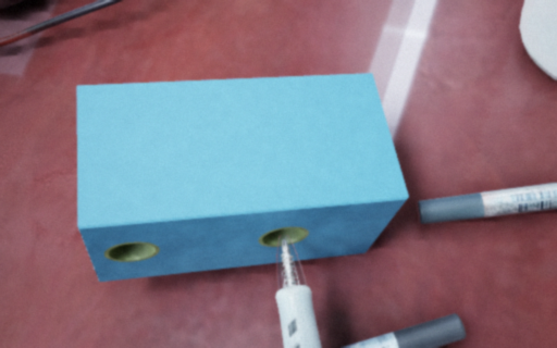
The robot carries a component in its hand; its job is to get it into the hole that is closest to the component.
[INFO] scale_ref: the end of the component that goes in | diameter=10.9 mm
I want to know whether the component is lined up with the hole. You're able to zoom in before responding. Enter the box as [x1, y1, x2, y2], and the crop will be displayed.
[180, 158, 370, 348]
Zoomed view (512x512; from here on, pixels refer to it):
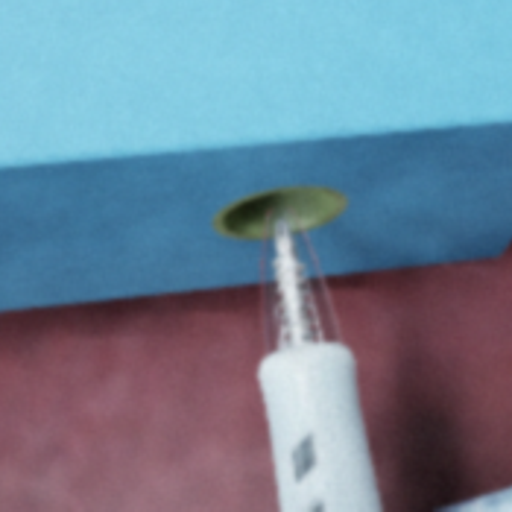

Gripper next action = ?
Tilt the component's rear end 2 degrees toward the camera, pivoting on its leading end. Shift the component 4.6 mm away from the camera. Then push it straight in.

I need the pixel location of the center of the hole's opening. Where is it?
(279, 213)

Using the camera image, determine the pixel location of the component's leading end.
(279, 209)

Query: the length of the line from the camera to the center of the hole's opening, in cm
18.7 cm

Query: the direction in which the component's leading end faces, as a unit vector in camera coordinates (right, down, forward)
[-0.16, -0.89, 0.42]

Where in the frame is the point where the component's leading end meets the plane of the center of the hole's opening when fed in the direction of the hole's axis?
(278, 199)
